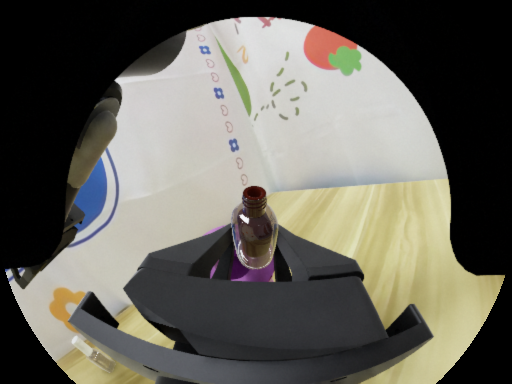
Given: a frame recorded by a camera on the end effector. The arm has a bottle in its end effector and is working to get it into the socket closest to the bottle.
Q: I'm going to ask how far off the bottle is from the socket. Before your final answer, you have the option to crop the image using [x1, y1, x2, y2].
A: [190, 170, 320, 300]
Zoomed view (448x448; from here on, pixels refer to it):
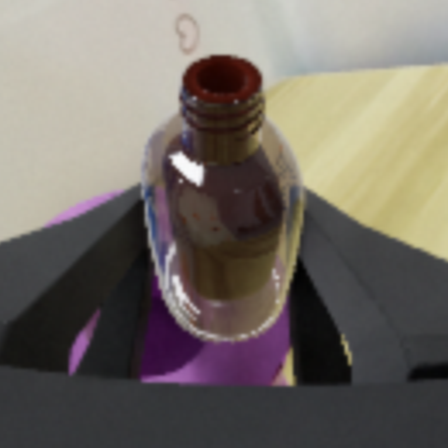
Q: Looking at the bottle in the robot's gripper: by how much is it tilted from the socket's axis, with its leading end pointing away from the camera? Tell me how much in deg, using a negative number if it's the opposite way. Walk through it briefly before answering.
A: Leading end at (220, 278)
50 mm back along its center line: (222, 90)
If it were straight, that would be at (221, 109)
The difference has a component of 20.3 px away from the camera
At about 4.81 px/mm, that's 20.3 / 4.81 = 4.2 mm
Its back end leans asin(4.2 / 50) = 5° that way, so its leading end points toward the camera
=> -5
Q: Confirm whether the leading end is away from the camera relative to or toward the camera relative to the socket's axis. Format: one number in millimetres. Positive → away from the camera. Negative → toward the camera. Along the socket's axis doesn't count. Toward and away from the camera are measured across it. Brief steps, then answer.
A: Leading end at (220, 278), socket at (143, 304)
Gap along the axis ≈ 13.5 mm
Pushed straight in, it lands at (220, 307)
Its miss has a component of 10.7 px toward the camera
Scale that way ≈ 3.91 px/mm
Offset = 10.7 / 3.91 = 2.7 mm
=> -2.7
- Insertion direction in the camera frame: [-0.01, 0.74, 0.67]
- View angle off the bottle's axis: 34 degrees
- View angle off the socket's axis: 27 degrees
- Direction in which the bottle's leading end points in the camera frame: [-0.01, 0.79, 0.61]
